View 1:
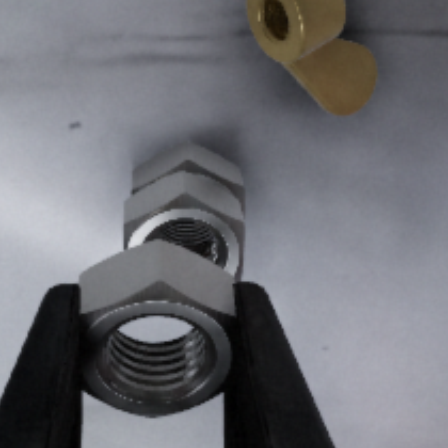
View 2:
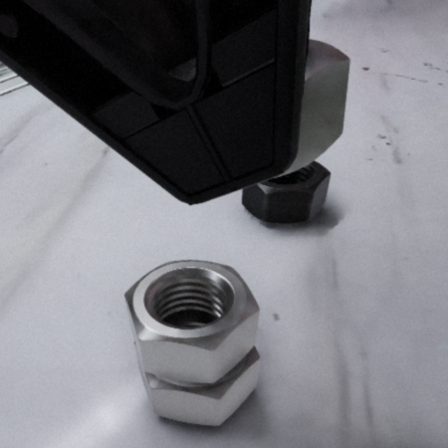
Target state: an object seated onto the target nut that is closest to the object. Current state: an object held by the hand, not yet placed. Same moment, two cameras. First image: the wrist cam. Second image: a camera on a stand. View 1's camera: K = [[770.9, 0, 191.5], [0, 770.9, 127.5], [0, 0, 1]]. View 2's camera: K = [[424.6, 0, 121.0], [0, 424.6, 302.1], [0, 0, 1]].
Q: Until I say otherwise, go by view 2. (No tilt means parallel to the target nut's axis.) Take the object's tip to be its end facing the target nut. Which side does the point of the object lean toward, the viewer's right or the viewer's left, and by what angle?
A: The viewer's right, 6°
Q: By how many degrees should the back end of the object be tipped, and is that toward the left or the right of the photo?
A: 6°, toward the right.
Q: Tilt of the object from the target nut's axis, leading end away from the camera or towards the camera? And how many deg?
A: 1° towards
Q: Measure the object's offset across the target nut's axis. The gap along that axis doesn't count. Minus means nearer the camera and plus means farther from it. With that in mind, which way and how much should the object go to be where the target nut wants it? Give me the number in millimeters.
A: -4 mm
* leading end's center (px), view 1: (155, 303)
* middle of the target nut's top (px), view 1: (183, 257)
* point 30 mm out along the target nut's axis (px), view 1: (192, 360)
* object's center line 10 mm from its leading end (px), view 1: (156, 349)
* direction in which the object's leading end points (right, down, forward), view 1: [-0.05, -0.47, 0.88]
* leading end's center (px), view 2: (244, 149)
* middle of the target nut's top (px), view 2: (189, 295)
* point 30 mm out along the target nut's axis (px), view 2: (182, 143)
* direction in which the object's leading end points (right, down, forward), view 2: [0.23, 0.74, 0.64]
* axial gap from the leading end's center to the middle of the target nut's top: 26 mm
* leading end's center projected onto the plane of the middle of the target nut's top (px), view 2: (237, 279)
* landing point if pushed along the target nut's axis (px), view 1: (153, 219)
